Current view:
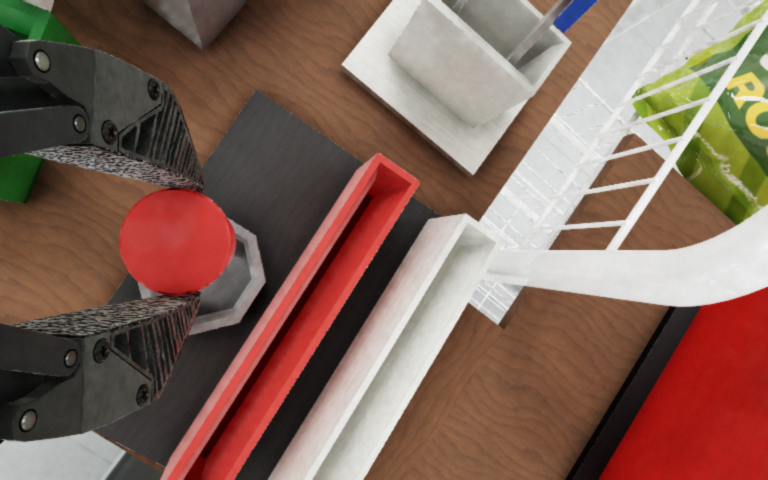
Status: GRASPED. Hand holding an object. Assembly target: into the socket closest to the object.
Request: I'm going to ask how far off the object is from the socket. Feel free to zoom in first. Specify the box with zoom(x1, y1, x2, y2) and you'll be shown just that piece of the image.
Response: zoom(20, 80, 330, 390)
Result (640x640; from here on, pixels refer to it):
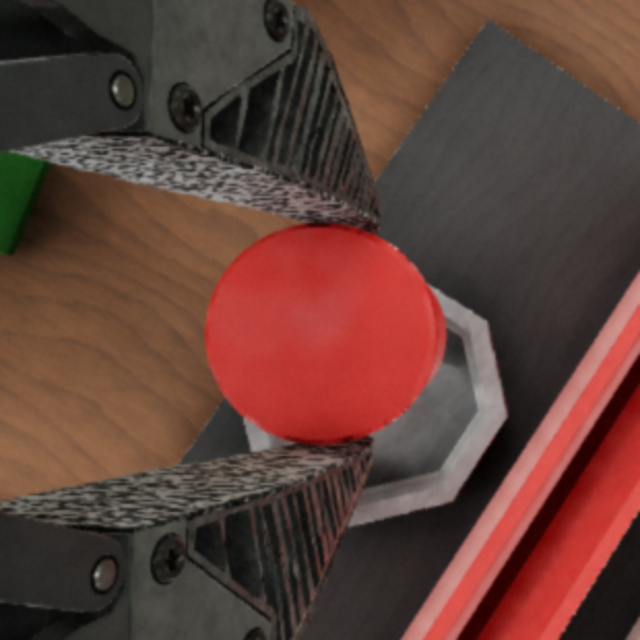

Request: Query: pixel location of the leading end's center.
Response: (368, 334)

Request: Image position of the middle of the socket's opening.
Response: (374, 395)

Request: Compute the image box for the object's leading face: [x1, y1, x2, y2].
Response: [289, 258, 446, 411]

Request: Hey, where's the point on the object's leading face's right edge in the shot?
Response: (447, 334)

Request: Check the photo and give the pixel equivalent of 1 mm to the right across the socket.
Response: 4.8

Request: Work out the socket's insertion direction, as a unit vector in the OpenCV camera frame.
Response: [-0.22, 0.01, 0.97]

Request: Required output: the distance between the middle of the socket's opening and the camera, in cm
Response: 24.8 cm

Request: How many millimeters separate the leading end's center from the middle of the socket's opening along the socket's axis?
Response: Hard to tell when looking along the axis: probably 0 to 17 mm. A look from the side would help.

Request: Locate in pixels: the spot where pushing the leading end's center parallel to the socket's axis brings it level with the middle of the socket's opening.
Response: (375, 334)

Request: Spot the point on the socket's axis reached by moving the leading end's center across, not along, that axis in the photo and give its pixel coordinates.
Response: (367, 397)

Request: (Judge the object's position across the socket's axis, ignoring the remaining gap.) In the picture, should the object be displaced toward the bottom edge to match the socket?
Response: Yes

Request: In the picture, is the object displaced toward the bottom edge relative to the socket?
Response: No

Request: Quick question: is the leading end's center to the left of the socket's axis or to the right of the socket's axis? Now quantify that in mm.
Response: 0.2 mm right

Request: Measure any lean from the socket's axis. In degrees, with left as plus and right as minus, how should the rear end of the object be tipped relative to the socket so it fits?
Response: -6.9°

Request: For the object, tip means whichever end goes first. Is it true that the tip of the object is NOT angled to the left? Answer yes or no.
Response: yes
